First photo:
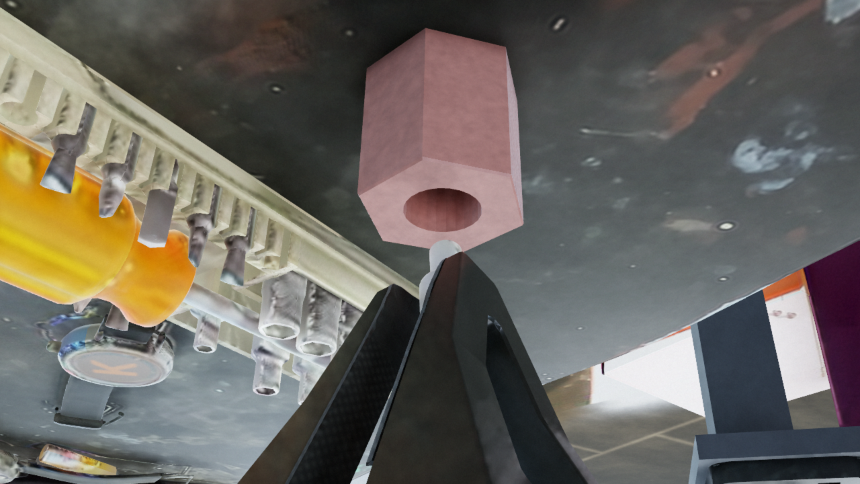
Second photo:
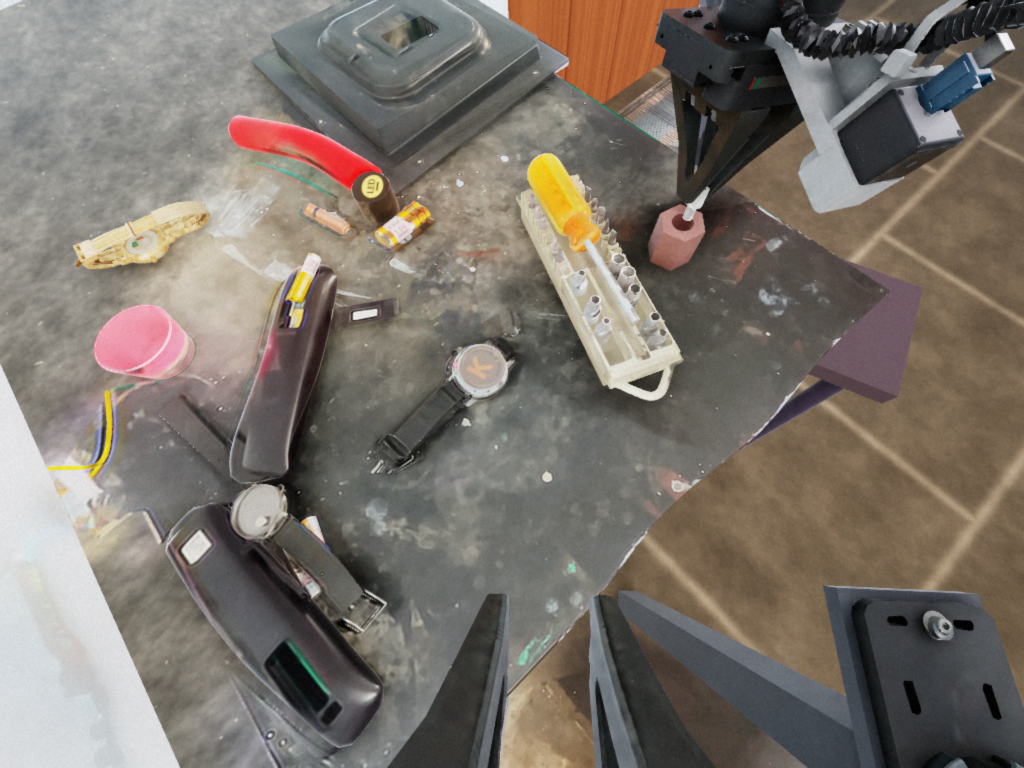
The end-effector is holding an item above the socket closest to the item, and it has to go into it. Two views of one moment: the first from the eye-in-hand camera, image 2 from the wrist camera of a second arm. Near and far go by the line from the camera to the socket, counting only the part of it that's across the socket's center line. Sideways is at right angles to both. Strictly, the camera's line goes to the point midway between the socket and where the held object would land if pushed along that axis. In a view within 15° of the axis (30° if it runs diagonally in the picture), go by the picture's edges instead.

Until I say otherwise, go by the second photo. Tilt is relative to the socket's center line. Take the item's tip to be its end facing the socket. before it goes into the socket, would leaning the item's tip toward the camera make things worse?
yes
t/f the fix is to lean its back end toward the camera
true
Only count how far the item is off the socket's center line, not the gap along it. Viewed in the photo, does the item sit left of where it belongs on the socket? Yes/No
No
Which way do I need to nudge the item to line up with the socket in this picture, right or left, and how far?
Left, 1.5 mm
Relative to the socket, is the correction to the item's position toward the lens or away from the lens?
Away from the lens
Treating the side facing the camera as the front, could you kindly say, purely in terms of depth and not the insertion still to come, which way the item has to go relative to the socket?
Toward the back
